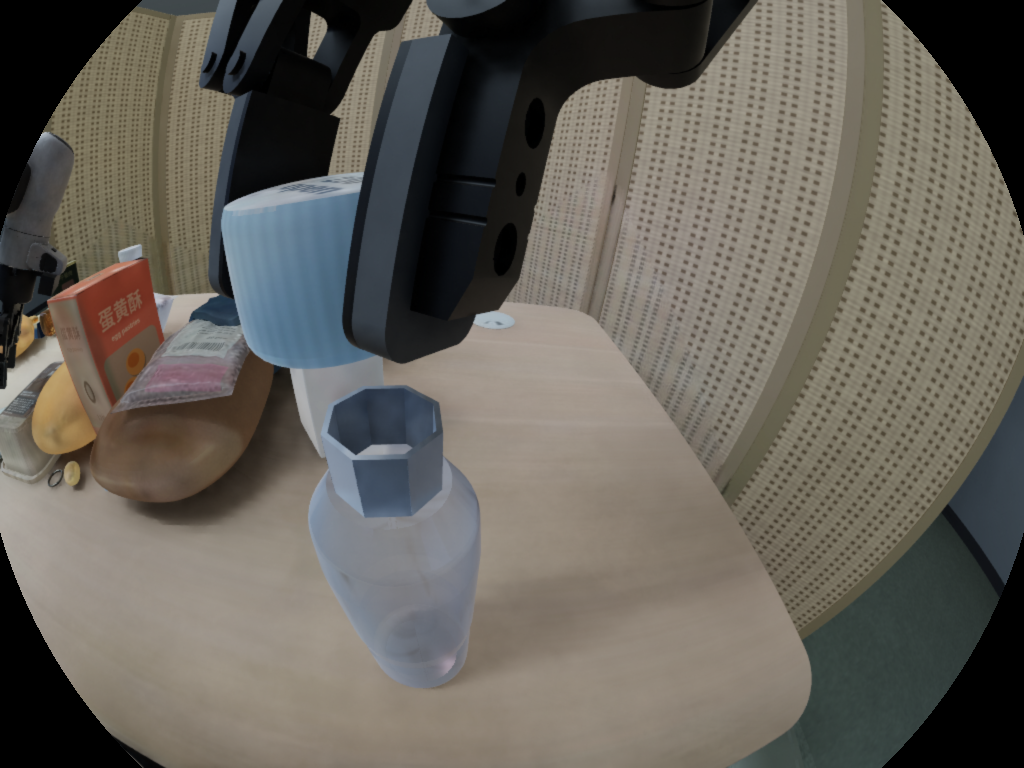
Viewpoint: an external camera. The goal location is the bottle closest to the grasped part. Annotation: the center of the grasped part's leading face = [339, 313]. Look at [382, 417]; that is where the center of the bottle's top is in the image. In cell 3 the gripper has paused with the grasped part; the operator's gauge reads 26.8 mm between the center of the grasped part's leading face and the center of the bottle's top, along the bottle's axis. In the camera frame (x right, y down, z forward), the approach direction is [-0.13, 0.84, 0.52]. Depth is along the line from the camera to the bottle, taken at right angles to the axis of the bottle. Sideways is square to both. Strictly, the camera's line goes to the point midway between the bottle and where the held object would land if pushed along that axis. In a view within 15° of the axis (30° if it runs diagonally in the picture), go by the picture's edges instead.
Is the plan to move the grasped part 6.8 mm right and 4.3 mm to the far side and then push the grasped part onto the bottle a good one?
Not yet. Swing the grasped part's top 5° right and 5° to the far side, pivoting on its lower end. Then make that move, and push it straight on.

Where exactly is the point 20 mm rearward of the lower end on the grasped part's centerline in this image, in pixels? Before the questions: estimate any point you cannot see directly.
[325, 198]

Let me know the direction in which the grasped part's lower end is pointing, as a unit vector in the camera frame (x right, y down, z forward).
[-0.08, 0.78, 0.61]

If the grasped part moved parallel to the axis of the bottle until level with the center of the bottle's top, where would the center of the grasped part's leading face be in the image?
[353, 433]

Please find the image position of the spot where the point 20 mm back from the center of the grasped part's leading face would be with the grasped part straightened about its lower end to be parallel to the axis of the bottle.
[337, 196]
